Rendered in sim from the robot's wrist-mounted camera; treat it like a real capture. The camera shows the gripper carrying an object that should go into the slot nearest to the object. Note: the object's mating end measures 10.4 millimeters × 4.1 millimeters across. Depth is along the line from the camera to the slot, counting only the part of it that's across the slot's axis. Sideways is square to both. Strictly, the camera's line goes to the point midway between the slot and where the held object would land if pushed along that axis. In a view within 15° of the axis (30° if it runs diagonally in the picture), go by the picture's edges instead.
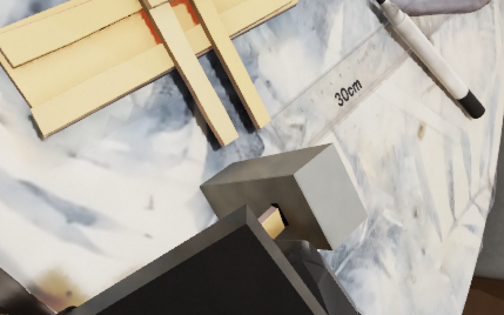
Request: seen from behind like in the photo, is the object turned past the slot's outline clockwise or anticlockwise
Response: clockwise
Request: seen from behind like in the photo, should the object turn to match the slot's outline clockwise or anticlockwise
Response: anticlockwise
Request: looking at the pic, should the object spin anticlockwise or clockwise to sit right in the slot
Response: anticlockwise
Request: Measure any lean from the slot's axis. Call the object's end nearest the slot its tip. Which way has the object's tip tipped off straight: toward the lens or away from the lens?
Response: Toward the lens, by 7.9°.
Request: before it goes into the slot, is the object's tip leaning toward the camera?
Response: yes
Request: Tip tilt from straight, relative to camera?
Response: 7.9° toward the camera.
